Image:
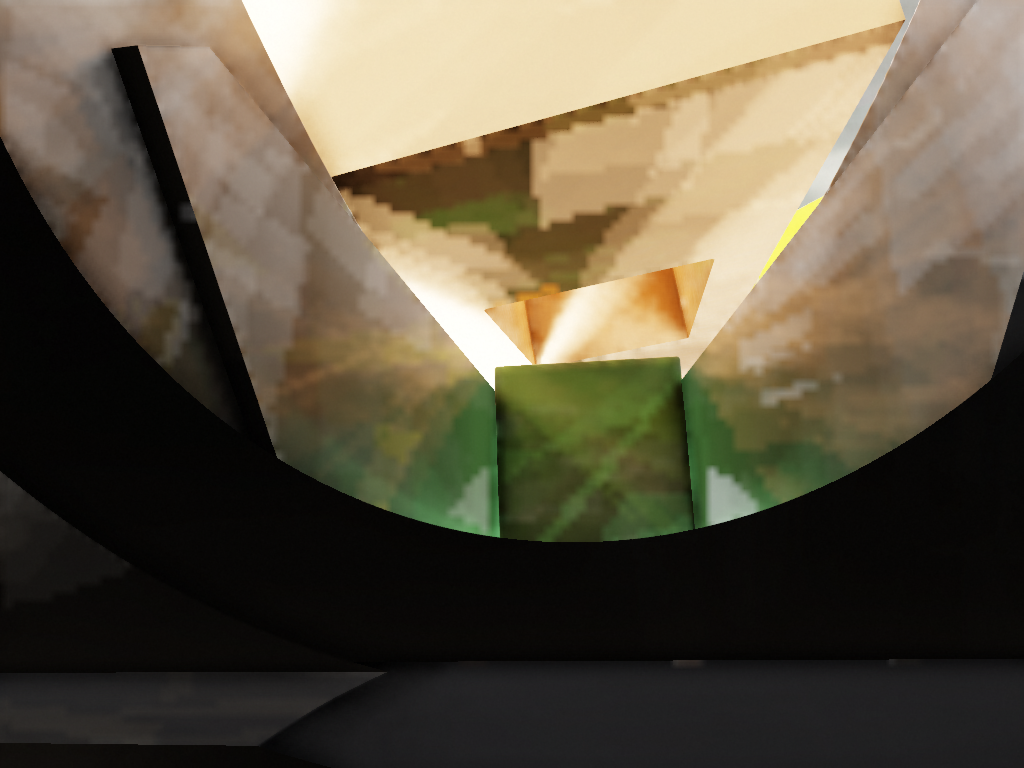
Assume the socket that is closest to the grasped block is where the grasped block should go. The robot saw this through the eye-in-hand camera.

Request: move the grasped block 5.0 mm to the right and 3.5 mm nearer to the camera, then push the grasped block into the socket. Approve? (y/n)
No. Tilt the grasped block's back end 7.1° to the right, pivoting on its leading end. Twist it 5.6° anticlockwise, as seen from its back end. Then make that move, and slide it straight in.
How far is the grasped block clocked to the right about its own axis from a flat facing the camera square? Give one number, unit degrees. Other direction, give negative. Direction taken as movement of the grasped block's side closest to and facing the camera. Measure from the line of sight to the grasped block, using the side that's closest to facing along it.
+1.1
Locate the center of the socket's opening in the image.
(604, 326)
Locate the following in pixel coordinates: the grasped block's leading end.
(584, 383)
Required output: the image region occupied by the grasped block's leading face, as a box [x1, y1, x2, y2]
[493, 355, 680, 402]
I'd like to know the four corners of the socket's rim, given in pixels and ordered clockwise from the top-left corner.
(483, 309), (715, 258), (688, 338), (535, 368)
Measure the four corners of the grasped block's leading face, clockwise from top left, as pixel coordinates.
(493, 365), (680, 355), (648, 395), (519, 402)
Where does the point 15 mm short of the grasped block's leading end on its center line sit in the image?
(589, 473)
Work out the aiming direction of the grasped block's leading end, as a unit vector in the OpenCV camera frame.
[-0.04, -0.98, 0.17]
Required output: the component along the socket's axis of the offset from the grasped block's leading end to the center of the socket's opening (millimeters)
8.1
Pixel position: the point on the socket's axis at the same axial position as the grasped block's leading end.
(613, 373)
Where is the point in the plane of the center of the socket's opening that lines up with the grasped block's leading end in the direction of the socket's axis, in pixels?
(575, 337)
